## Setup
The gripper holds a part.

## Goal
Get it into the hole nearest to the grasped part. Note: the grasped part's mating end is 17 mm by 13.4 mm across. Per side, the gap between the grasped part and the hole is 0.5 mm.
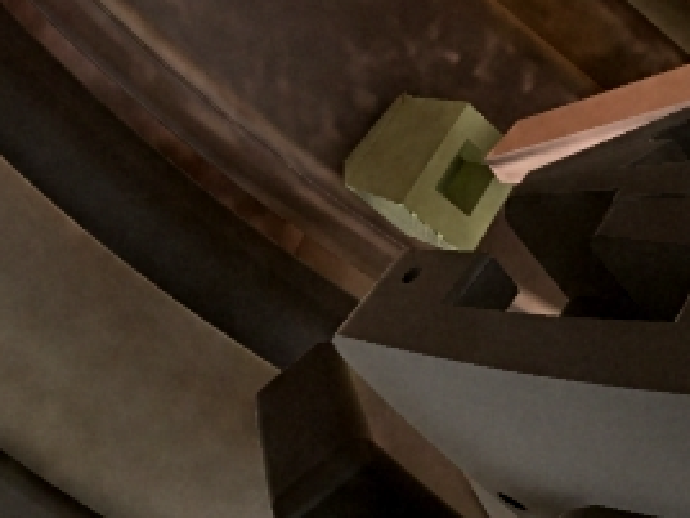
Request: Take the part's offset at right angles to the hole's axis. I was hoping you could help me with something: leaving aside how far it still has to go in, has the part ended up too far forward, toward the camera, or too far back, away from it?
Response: back
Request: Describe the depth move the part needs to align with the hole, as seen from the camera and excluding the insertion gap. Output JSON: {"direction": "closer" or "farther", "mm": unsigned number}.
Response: {"direction": "closer", "mm": 6.0}
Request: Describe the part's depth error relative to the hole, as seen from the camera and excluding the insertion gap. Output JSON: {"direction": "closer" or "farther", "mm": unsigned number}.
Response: {"direction": "farther", "mm": 6.0}
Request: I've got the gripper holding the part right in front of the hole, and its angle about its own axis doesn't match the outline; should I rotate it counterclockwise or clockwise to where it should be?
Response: Rotate it 13.6° counterclockwise.
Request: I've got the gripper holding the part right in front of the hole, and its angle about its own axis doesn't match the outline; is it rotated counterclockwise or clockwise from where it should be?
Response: It's rotated 13.6° clockwise from where it should be.
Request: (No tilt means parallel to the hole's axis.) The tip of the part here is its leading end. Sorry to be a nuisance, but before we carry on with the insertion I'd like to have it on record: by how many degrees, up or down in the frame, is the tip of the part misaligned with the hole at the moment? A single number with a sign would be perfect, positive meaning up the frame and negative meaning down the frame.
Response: -9.2°
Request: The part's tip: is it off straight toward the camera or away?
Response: Toward, by 4.1°.
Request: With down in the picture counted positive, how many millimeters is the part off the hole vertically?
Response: -9.8 mm
